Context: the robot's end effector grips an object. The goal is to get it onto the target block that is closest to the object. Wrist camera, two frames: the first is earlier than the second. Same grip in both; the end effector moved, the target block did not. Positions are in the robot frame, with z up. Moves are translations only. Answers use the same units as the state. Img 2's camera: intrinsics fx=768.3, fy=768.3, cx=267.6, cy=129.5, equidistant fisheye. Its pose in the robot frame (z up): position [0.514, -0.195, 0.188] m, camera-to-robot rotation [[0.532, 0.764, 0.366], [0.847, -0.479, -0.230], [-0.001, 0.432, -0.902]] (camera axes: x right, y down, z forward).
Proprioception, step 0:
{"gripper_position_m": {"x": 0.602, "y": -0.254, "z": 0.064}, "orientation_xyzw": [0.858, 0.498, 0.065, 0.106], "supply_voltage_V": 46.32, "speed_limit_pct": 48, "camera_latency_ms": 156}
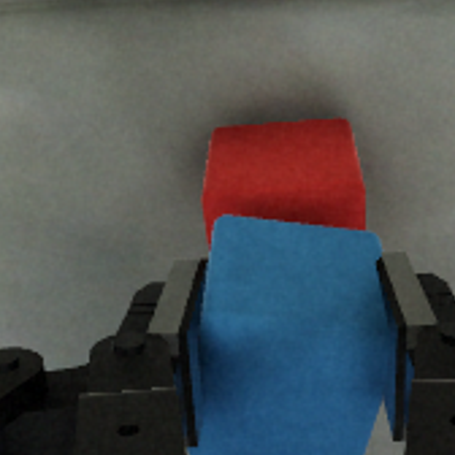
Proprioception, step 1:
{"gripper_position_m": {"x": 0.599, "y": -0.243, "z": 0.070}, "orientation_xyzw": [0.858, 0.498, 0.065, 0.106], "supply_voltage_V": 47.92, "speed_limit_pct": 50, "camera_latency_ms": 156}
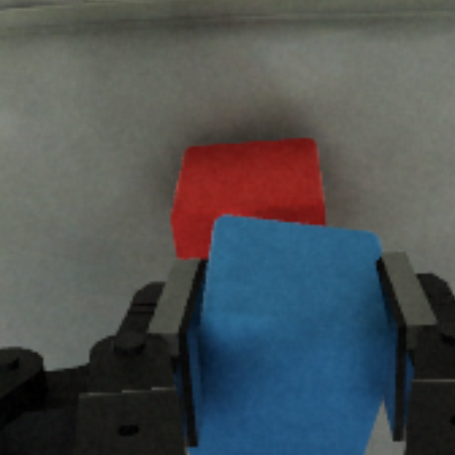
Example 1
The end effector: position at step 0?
{"x": 0.602, "y": -0.254, "z": 0.064}
